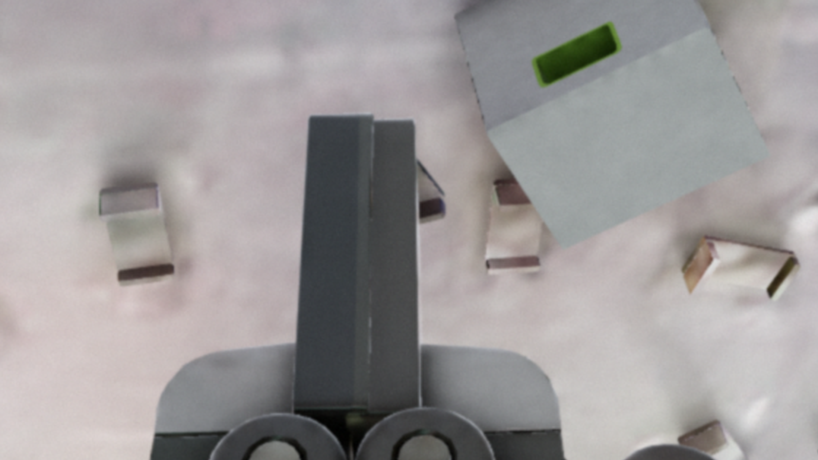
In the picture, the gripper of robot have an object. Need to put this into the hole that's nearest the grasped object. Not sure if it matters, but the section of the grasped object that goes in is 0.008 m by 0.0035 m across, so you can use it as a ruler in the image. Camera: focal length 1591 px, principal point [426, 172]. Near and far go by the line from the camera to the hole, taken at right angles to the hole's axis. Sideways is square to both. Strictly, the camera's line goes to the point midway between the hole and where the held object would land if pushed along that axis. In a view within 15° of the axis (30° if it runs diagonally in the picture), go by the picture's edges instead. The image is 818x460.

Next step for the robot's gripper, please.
Swing the object's back end 7.7° away from the camera, pivoting on its leading end. Twist it 12.8° counterclockwise, as seen from its back end. Move the object 25.9 mm right and 9.9 mm away from the camera. Then guide it straight in.
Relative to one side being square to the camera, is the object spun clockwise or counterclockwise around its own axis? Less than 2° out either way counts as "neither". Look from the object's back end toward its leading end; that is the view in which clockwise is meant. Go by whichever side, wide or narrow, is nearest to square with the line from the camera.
Clockwise
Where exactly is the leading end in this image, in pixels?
[414, 213]
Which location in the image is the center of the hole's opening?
[576, 54]
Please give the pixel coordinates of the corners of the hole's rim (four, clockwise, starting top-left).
[535, 58], [608, 23], [618, 50], [544, 86]
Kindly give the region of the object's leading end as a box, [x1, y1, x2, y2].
[382, 192, 446, 234]
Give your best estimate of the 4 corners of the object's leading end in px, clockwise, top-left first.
[382, 208], [446, 192], [446, 218], [382, 234]
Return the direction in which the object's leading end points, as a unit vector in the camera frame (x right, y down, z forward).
[0.41, 0.52, 0.75]
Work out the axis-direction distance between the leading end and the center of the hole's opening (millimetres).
1.8 mm
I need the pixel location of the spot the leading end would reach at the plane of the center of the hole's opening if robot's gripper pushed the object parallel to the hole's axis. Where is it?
[421, 222]
